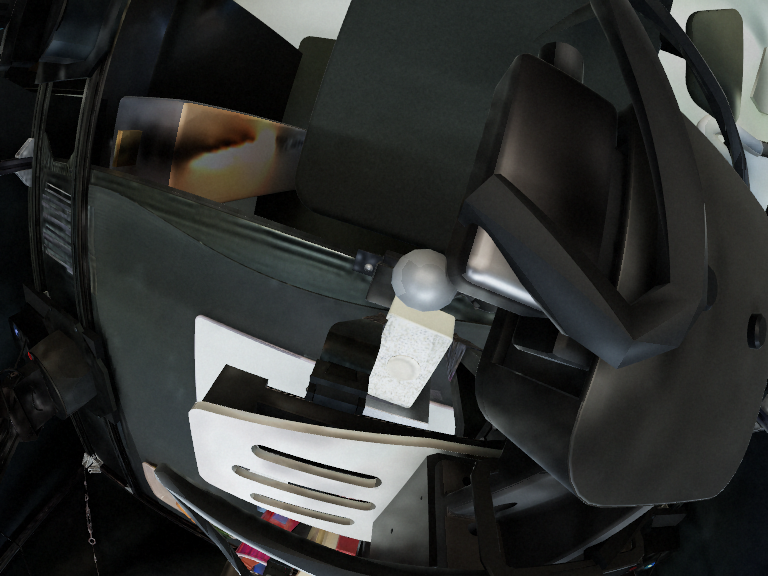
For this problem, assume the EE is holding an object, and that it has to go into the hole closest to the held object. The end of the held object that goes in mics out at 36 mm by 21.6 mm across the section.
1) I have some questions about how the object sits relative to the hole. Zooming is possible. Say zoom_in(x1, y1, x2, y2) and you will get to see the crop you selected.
zoom_in(280, 280, 480, 480)
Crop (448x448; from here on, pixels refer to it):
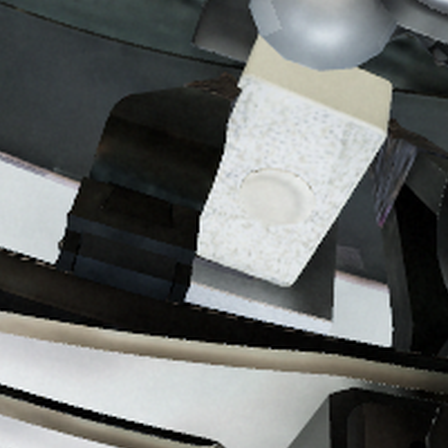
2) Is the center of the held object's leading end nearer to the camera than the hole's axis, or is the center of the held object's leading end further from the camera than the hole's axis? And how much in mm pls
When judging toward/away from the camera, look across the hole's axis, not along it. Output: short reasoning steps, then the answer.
Leading end at (242, 244), hole at (204, 239)
Gap along the axis ≈ 4.0 mm
Pushed straight in, it lands at (239, 253)
Its miss has a component of 2.8 px nearer to the camera
Scale that way ≈ 1.97 px/mm
Offset = 2.8 / 1.97 = 1.4 mm
Answer: 1.4 mm nearer
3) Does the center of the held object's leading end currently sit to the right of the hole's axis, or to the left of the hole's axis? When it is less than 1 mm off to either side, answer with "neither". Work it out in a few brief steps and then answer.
Leading end at (242, 244), hole at (204, 239)
Gap along the axis ≈ 4.0 mm
Pushed straight in, it lands at (239, 253)
Its miss has a component of 37.6 px to the right
Scale that way ≈ 3.22 px/mm
Offset = 37.6 / 3.22 = 11.7 mm
Answer: right
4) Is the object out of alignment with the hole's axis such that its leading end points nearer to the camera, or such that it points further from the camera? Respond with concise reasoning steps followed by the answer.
If it were straight, the object would be seen about 52° from end-on
It's seen about 41° from end-on
Its rear end leans 52 - 41 = 11° nearer to the camera, so its leading end points further from the camera
Answer: further
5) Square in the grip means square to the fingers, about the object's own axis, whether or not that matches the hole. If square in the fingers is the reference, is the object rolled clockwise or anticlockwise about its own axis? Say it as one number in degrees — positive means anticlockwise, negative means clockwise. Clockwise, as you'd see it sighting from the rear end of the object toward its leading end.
-8
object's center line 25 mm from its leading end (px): (266, 192)
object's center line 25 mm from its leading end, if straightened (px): (265, 180)
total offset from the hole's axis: 11.8 mm
